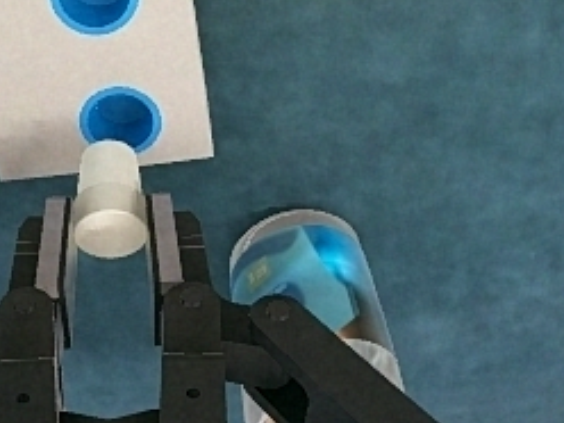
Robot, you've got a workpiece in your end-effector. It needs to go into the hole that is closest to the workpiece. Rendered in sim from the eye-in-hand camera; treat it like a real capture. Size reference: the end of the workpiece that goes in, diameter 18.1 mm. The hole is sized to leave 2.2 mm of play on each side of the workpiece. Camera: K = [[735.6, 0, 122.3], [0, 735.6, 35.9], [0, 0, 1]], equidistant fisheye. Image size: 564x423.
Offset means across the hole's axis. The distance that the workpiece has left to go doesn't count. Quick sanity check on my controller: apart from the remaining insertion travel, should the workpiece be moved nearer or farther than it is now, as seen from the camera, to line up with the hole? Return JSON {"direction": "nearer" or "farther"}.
{"direction": "farther"}

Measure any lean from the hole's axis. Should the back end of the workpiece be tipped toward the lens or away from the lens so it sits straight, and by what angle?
Toward the lens, 10.0°

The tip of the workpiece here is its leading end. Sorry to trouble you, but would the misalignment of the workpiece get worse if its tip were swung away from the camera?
No

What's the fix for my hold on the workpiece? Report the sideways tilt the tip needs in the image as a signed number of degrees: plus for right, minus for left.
4.8°

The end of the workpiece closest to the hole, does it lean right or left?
It leans left.

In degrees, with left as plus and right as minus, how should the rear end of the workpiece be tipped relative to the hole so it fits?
+4.8°

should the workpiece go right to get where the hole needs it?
yes
